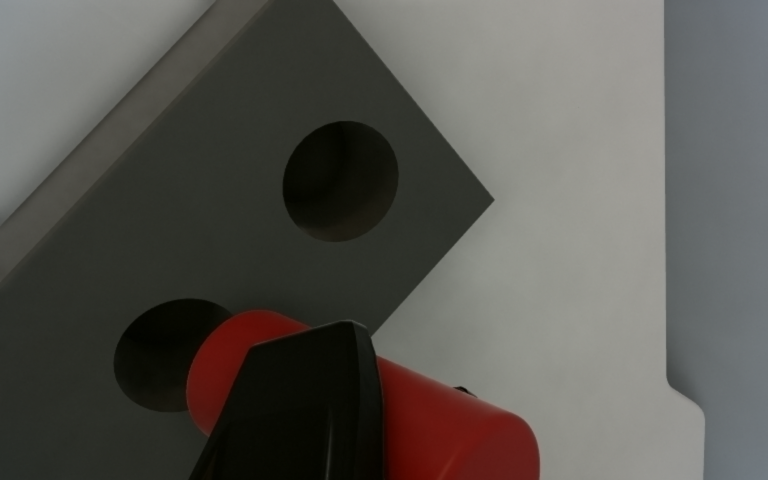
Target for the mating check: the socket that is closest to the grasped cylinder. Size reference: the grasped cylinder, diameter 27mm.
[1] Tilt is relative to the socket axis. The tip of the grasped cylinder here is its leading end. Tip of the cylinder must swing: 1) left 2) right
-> 2
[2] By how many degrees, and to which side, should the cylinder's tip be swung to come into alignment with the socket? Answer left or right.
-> 20 degrees, right
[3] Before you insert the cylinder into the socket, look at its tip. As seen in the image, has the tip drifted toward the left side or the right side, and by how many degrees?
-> The left side, 20 degrees
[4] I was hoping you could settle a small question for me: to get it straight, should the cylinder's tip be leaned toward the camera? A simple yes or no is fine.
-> Yes
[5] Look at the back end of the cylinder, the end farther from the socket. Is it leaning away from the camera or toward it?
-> Toward it
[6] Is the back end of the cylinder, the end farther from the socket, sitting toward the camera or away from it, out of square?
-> Toward the camera
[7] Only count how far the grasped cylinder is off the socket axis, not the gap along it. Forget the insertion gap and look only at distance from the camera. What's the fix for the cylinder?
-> Move it away from the camera.
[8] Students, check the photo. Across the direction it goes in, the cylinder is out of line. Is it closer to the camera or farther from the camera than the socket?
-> Closer
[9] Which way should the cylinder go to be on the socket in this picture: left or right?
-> left
